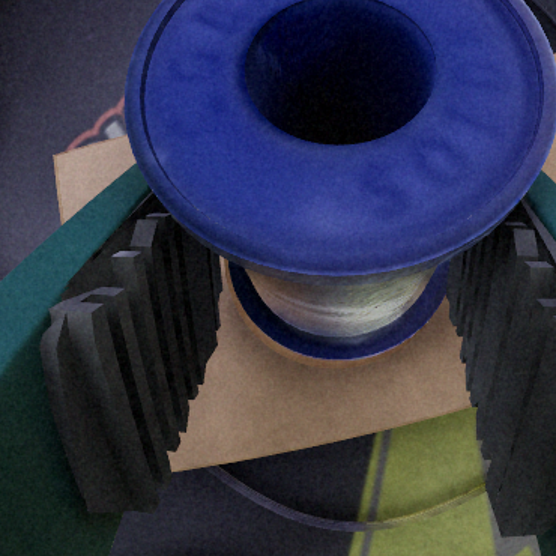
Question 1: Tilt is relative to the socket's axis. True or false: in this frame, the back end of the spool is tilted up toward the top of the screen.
True
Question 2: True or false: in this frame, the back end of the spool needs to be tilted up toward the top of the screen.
False
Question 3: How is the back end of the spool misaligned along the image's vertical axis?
Tilted up
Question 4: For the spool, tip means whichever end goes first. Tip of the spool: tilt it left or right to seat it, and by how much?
Left by 3.0°
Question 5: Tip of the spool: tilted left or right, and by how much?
Right by 3.0°
